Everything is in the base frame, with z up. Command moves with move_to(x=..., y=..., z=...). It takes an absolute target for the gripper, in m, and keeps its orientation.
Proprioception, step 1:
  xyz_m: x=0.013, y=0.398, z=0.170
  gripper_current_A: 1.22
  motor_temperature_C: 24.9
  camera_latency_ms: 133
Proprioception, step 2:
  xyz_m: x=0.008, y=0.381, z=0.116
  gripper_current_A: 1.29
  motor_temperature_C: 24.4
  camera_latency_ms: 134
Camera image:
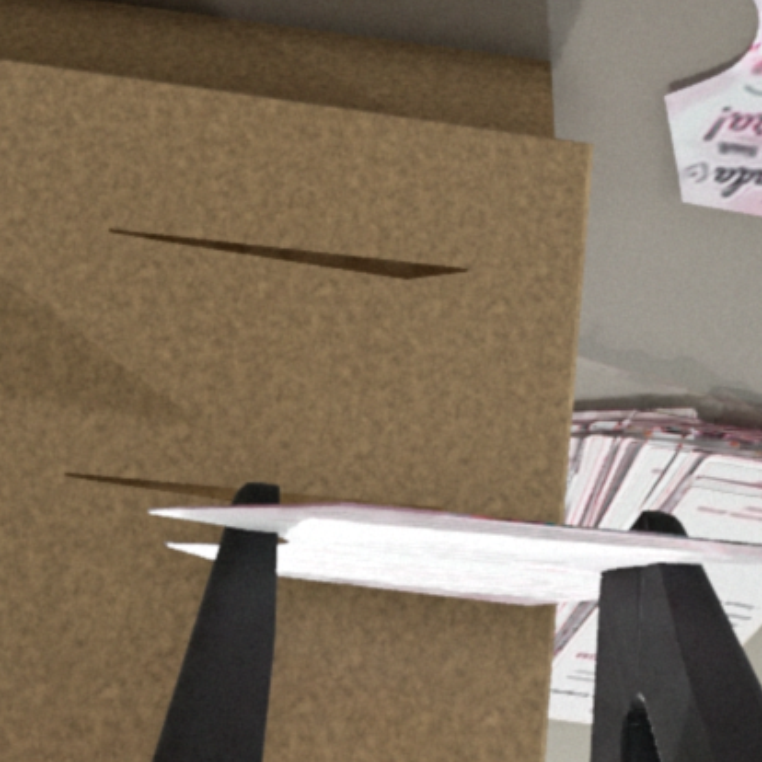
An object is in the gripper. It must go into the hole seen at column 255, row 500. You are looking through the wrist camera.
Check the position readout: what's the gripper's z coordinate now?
0.116 m
